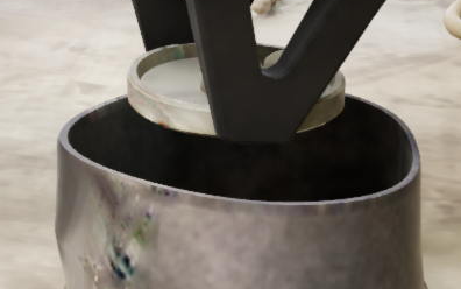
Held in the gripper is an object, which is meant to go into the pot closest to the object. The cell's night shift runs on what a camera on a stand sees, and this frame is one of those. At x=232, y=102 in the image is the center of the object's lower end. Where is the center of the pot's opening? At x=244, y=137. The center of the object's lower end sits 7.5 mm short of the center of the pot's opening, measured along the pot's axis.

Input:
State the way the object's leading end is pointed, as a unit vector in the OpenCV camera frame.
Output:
[-0.01, 0.94, 0.33]
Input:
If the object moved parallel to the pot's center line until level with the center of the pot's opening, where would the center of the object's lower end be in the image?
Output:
x=230, y=137
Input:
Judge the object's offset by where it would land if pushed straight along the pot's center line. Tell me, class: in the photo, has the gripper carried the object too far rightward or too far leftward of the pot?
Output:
It has carried it too far leftward.
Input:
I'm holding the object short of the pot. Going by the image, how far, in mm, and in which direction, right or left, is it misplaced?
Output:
3 mm, left
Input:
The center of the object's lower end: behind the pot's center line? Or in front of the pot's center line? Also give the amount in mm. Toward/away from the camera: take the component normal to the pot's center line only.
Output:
in front, 1 mm
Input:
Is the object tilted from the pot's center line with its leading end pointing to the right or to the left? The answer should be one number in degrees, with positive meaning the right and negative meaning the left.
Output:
1.9
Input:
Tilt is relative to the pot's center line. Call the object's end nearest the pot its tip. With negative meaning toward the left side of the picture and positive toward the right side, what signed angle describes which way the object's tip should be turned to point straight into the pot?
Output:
-1.9°
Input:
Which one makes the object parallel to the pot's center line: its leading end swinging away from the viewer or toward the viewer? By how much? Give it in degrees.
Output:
away, 0.4°
